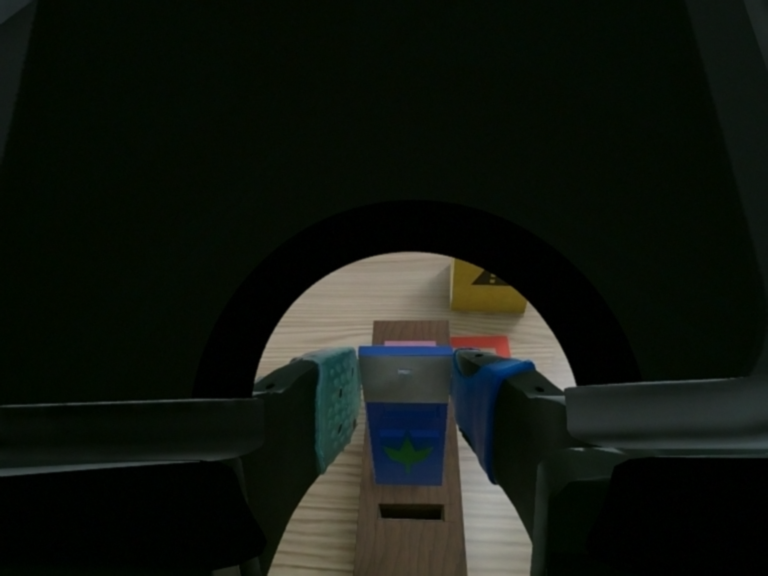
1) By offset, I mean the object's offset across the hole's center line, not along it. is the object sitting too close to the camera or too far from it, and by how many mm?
too far from the camera, 1 mm
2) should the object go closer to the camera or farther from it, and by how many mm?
closer to the camera, 1 mm
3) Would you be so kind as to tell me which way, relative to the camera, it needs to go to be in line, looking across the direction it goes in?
Toward the camera
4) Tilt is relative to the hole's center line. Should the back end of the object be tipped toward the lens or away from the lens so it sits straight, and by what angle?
Toward the lens, 6°
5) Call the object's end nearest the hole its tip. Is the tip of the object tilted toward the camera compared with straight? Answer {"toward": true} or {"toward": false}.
{"toward": true}
